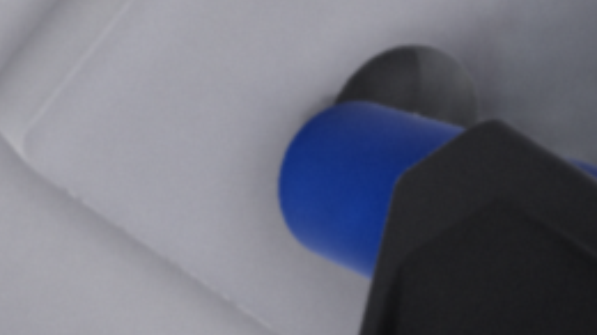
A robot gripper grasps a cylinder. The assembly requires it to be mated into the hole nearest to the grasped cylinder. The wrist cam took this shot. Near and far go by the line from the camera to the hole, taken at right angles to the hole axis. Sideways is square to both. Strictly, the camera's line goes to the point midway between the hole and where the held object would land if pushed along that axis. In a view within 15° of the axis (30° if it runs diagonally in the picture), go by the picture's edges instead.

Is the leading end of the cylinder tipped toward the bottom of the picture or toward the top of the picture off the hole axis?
down

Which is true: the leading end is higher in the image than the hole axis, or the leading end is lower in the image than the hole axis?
lower

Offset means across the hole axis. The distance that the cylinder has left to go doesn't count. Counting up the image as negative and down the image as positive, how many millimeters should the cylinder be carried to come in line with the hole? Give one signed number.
-8 mm

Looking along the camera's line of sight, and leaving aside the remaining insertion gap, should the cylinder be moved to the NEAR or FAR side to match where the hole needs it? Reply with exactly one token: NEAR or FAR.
FAR
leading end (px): (350, 180)
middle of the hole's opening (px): (405, 126)
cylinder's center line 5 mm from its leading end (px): (373, 189)
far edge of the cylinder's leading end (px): (407, 219)
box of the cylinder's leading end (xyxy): [276, 100, 420, 260]
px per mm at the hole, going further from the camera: 8.3
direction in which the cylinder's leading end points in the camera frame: [-0.54, -0.10, 0.84]
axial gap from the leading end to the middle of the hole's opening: 4 mm
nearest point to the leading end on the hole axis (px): (421, 137)
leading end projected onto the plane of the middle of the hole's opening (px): (334, 168)
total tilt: 9.3°
